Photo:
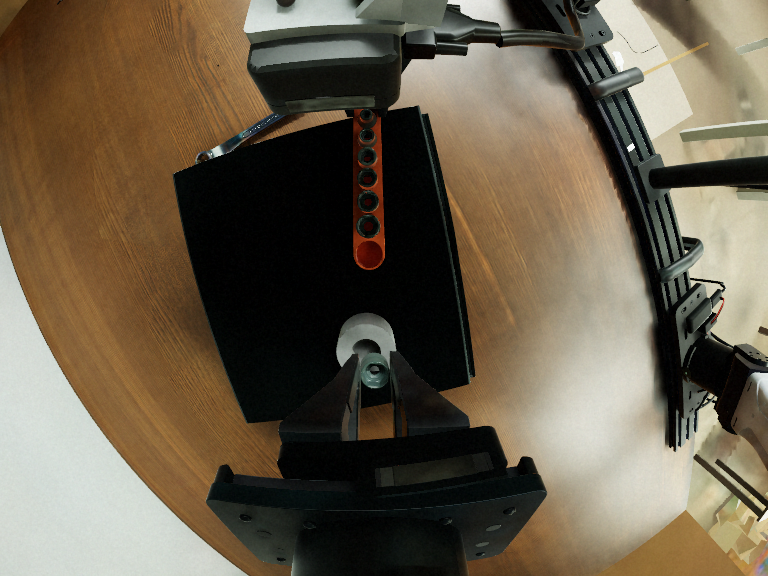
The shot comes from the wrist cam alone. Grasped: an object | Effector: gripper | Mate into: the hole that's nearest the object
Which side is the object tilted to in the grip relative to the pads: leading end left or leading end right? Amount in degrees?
2 degrees left
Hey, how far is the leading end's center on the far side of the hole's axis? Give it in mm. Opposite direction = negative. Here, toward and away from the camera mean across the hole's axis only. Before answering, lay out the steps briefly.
Leading end at (374, 365), hole at (366, 352)
Gap along the axis ≈ 14.4 mm
Pushed straight in, it lands at (373, 356)
Its miss has a component of 3.4 px away from the camera
Scale that way ≈ 1.48 px/mm
Offset = 3.4 / 1.48 = 2.3 mm
Final answer: 2.3
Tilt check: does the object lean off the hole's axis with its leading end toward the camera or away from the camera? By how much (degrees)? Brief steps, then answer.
If it were straight, the object would be seen about 25° from end-on
It's seen about 16° from end-on
Its rear end leans 25 - 16 = 9° toward the camera, so its leading end points away from the camera
Final answer: 9 degrees away
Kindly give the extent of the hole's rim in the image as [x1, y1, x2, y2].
[351, 338, 381, 366]
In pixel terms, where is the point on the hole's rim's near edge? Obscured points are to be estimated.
(366, 338)
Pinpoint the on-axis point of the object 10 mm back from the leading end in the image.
(374, 370)
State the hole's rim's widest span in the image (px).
30
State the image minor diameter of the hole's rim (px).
27
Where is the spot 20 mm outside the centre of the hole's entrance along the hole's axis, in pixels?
(365, 366)
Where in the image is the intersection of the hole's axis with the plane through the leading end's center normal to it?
(365, 362)
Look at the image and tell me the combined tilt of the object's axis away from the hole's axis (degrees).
9
